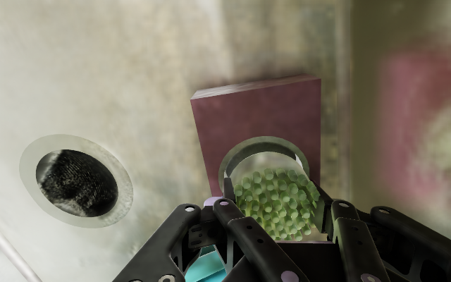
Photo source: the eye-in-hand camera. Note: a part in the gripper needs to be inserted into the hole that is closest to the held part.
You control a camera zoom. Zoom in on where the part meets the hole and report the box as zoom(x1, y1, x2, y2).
zoom(210, 70, 370, 230)
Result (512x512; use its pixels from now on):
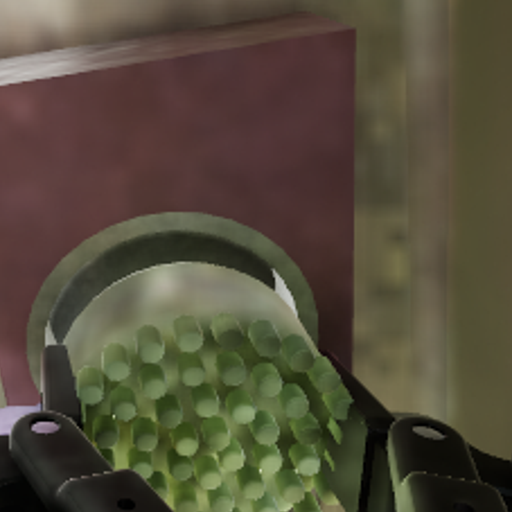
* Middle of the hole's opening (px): [170, 346]
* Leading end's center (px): [178, 364]
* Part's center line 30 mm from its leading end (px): [202, 446]
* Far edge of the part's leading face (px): [200, 452]
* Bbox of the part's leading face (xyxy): [62, 260, 296, 454]
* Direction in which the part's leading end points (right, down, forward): [0.00, -0.40, 0.92]
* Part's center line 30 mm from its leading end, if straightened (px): [199, 446]
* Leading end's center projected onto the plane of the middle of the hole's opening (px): [177, 361]
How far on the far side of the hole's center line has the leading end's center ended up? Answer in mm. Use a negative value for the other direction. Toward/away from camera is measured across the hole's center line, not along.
5
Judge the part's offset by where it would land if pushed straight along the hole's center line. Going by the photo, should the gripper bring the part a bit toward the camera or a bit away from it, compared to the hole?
A bit toward the camera, 5 mm.
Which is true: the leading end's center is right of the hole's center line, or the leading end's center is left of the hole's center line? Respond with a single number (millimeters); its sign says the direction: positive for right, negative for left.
1
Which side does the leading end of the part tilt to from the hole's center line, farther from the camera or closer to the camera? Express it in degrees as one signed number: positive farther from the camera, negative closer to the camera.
-1
